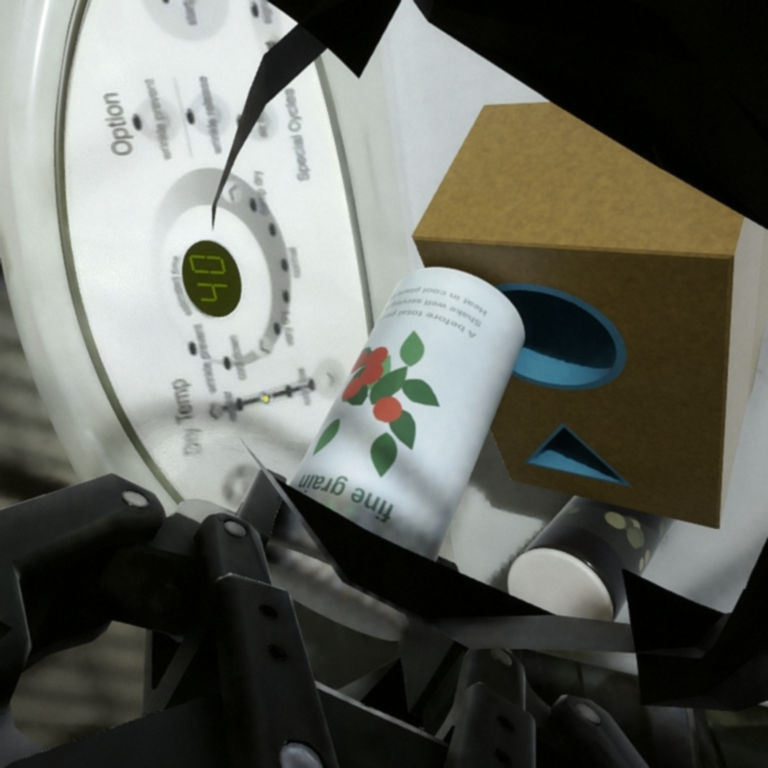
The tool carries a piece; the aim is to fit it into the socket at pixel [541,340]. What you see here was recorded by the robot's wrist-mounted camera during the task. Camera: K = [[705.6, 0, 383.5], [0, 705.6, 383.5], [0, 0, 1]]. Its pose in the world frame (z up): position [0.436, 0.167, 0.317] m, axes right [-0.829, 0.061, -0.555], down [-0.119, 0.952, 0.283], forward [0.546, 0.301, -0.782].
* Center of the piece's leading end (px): (460, 313)
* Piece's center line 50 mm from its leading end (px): (391, 454)
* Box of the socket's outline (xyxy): [472, 290, 616, 384]
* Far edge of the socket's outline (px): (522, 375)
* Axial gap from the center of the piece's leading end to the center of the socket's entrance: 1.9 mm
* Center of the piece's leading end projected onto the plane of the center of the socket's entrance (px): (462, 308)
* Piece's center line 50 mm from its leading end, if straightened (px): (392, 455)
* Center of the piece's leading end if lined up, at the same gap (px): (539, 345)
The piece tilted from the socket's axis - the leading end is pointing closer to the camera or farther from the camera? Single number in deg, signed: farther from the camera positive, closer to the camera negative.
0
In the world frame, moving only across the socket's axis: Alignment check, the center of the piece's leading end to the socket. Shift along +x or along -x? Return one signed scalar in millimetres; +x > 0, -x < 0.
-21.8
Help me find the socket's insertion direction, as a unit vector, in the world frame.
[0.00, -0.60, -0.80]
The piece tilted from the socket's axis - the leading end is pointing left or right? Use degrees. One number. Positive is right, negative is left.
0
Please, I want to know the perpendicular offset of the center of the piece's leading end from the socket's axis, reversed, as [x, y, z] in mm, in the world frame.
[-21.8, 9.6, -7.2]
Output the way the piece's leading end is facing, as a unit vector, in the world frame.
[0.00, -0.59, -0.81]
